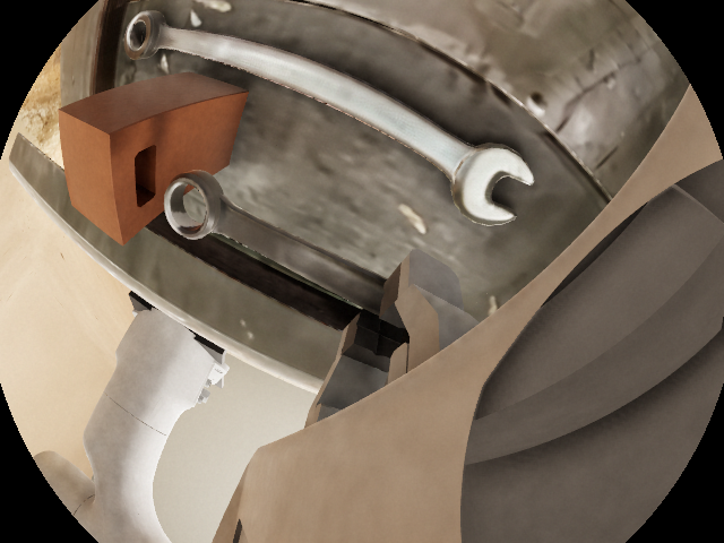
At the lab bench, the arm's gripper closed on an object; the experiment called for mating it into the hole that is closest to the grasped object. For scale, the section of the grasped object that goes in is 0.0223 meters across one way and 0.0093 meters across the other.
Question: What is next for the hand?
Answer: Roll the object 15° counterclockwise, as seen from its tail end. Then slide it straight in.

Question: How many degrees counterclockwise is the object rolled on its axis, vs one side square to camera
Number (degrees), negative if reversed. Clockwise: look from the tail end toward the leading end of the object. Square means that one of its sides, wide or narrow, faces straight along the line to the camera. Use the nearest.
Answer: +30

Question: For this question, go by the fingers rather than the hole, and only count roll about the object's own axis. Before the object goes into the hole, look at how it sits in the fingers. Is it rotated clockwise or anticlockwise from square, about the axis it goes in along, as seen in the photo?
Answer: It's rotated clockwise from square.

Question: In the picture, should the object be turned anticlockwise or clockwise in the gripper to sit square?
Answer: anticlockwise
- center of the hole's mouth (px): (145, 177)
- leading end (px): (170, 192)
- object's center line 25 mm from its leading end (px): (225, 221)
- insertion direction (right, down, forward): [-0.87, -0.45, -0.19]
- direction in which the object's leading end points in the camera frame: [-0.88, -0.44, -0.19]
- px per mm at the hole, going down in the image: 2.8
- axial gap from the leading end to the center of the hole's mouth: 14.1 mm
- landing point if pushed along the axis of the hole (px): (145, 178)
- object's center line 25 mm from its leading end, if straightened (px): (225, 222)
